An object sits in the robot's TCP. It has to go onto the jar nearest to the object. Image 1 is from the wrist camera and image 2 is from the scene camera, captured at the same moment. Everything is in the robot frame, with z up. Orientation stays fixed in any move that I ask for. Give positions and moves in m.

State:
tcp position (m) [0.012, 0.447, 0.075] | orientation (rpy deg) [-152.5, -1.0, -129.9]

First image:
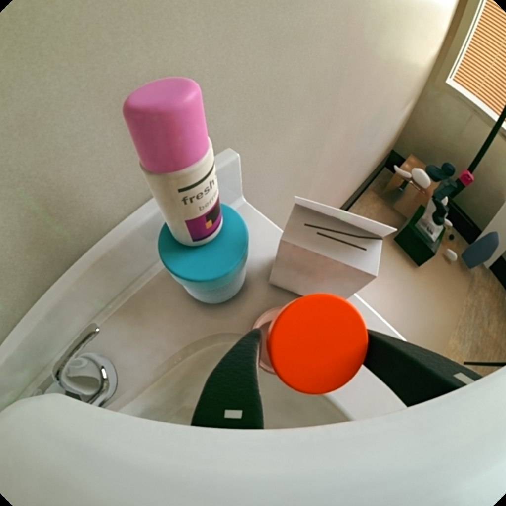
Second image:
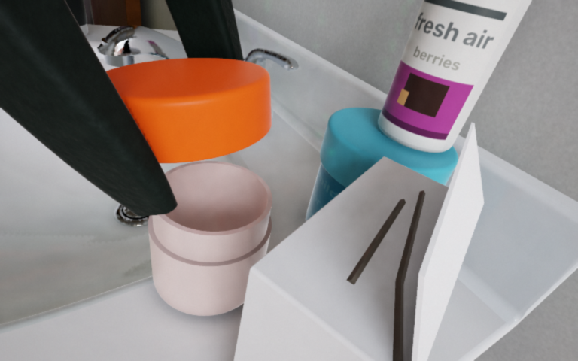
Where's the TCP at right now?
[0.012, 0.447, 0.075]
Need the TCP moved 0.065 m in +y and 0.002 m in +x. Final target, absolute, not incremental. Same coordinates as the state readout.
[0.014, 0.512, 0.075]
